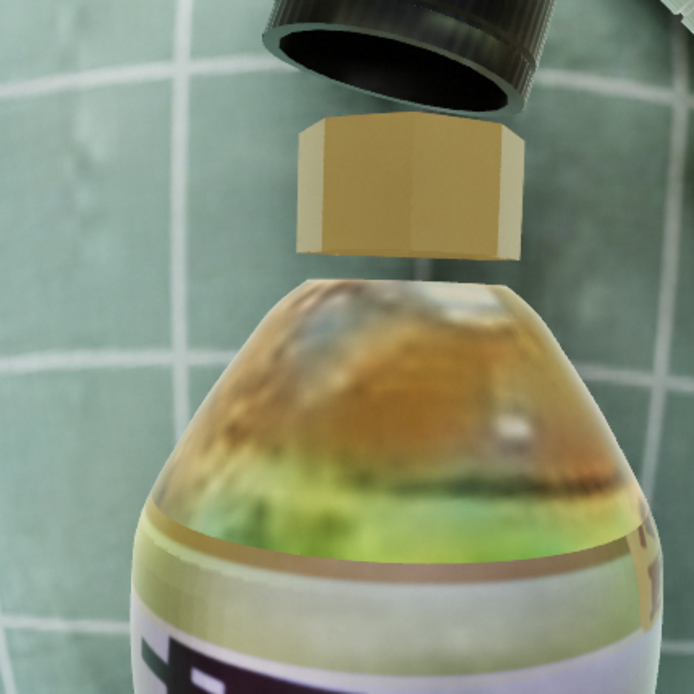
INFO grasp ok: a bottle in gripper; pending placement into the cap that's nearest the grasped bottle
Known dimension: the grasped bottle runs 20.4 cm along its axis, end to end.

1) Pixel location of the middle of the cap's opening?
(393, 72)
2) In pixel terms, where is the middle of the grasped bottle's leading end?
(412, 134)
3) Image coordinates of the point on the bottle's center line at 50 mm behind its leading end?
(398, 544)
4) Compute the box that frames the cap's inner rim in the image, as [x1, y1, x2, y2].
[279, 30, 507, 111]
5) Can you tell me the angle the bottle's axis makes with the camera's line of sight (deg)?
79°
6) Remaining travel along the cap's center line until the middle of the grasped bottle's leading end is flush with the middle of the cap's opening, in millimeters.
6.9 mm
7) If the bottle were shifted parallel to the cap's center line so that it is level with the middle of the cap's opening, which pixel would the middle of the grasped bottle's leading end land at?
(428, 81)
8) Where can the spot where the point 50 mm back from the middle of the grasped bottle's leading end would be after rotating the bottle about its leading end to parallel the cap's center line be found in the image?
(301, 531)
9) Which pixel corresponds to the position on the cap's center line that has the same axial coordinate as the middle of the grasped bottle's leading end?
(377, 125)
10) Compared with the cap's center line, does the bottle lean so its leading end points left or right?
left
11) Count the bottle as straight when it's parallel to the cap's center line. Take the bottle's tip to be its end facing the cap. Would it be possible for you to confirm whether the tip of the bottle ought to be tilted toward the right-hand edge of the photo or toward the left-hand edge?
It ought to be tilted toward the right-hand edge.
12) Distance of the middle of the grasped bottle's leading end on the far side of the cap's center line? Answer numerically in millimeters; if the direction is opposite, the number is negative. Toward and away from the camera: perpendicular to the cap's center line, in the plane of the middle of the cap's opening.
-0.4
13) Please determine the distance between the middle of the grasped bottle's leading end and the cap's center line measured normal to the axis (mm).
4.1 mm
